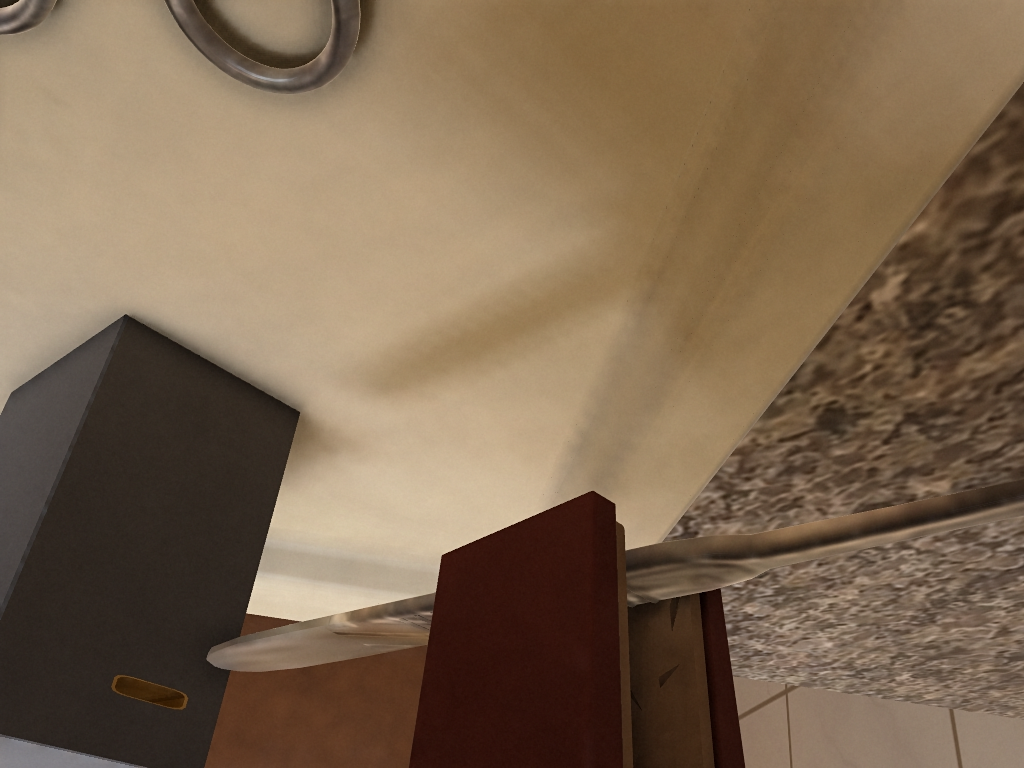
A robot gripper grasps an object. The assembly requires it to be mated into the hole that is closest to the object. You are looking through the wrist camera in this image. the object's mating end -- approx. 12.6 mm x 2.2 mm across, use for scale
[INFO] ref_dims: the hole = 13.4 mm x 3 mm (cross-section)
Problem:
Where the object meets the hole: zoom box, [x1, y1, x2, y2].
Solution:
[60, 338, 490, 768]
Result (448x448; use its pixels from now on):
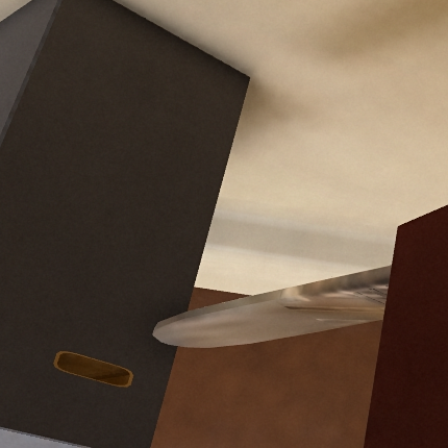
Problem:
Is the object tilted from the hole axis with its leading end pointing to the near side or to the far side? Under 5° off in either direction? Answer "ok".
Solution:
ok
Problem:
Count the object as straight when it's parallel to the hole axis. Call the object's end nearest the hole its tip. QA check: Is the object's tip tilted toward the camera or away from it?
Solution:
The tip is tilted 3° away from the camera.
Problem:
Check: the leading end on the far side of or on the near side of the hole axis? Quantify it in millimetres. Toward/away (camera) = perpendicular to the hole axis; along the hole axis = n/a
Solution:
Far side, 4.3 mm
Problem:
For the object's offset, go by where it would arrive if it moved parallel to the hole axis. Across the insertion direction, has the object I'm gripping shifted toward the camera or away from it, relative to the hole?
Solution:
It has shifted away from the camera.
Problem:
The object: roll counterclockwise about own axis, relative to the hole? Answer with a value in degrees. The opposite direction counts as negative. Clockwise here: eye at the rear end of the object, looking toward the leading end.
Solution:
-1
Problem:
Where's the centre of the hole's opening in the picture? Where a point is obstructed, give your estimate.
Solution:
(94, 369)
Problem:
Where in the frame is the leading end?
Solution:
(165, 338)
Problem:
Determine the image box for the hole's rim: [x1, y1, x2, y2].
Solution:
[57, 353, 129, 385]
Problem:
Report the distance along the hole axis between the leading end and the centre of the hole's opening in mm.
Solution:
15.4 mm
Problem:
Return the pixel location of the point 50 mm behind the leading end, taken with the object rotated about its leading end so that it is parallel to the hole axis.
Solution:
(373, 300)
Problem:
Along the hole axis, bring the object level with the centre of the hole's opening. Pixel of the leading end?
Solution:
(117, 347)
